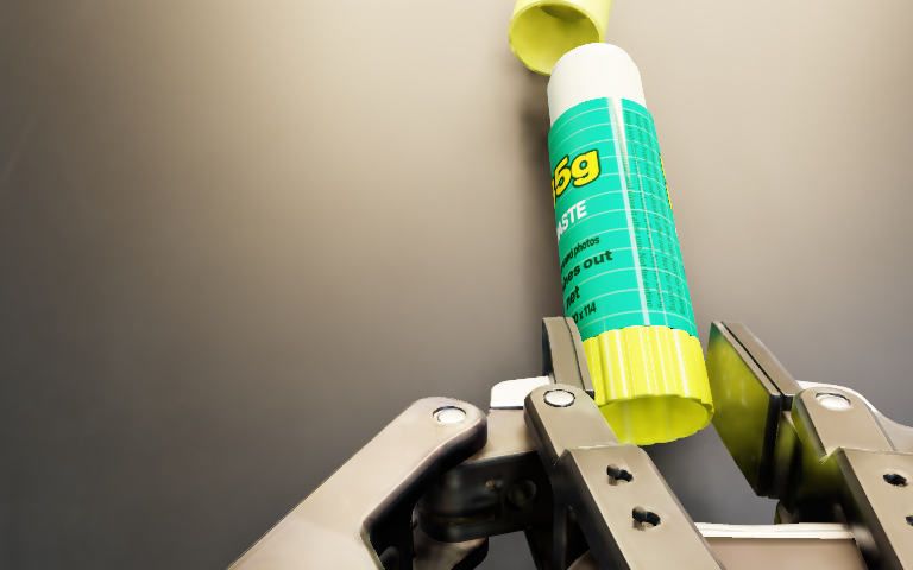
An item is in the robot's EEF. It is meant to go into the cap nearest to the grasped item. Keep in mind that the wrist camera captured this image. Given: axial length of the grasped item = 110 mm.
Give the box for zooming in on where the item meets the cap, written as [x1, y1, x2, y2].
[370, 0, 770, 400]
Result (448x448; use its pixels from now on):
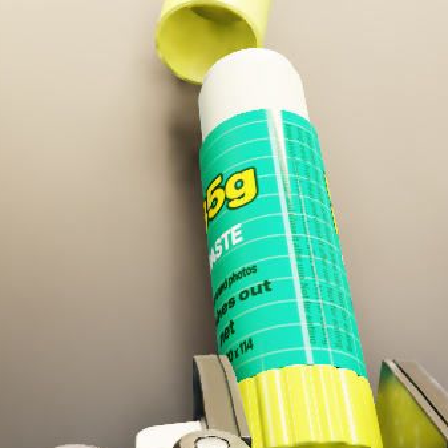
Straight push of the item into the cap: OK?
No. Swing the item's back end 14 degrees left, pivoting on its leading end. Move the item 0.0132 m left and 0.0024 m farther from the camera. Then push it straight in.
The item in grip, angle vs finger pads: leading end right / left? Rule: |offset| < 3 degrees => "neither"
neither
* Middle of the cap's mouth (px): (207, 45)
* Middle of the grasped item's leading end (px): (248, 84)
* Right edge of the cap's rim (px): (256, 55)
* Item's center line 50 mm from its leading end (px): (270, 232)
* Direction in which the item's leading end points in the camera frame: [-0.01, -0.84, 0.54]
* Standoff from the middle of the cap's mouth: 0.0144 m
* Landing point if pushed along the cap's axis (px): (255, 48)
